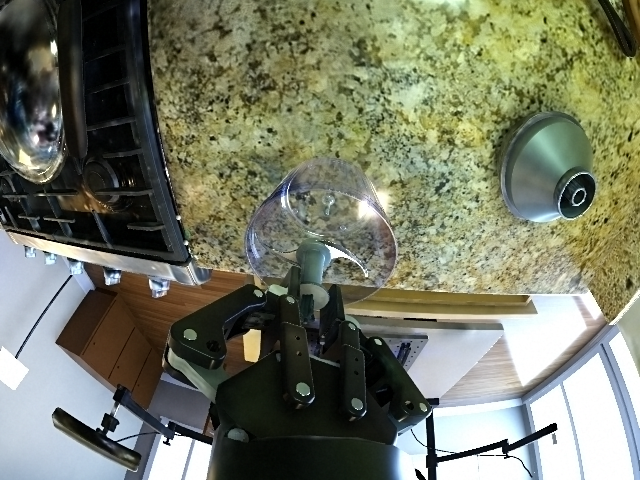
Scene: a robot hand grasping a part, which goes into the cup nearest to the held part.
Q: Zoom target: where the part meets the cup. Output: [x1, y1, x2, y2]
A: [160, 70, 460, 370]
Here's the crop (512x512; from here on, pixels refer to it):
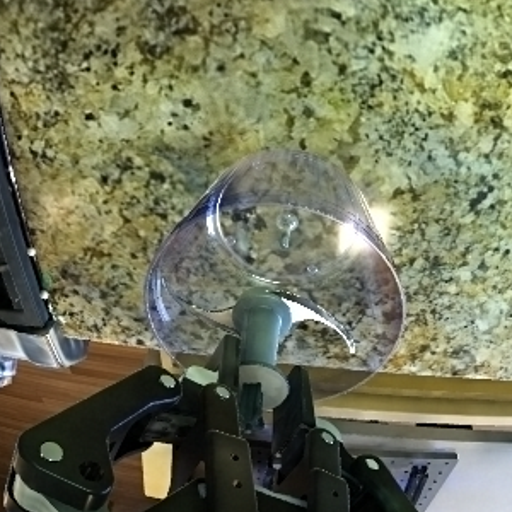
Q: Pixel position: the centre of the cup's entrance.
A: (271, 320)
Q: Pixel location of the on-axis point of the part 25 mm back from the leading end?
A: (259, 339)
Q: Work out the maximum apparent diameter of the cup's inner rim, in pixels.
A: 256
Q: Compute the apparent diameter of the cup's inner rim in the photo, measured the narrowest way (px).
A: 192
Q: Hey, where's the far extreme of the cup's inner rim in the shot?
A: (257, 398)
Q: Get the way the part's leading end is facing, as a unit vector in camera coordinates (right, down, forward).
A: [0.04, -0.54, 0.84]
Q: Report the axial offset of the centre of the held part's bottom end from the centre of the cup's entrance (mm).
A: 1.8
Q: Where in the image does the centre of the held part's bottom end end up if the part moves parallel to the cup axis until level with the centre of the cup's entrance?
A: (263, 305)
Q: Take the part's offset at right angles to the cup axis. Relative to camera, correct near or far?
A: Far
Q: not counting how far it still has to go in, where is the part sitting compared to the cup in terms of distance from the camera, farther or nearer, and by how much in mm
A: nearer, 9.2 mm
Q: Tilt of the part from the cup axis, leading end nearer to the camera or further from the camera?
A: Further
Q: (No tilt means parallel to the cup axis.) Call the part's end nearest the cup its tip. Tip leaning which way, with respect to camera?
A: Away from the camera.
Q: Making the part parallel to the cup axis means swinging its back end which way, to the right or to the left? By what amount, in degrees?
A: 3° left
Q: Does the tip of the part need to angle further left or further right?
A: Further right
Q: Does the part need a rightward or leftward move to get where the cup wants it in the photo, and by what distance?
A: Rightward, 5.4 mm
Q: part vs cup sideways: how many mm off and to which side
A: 5.4 mm, left
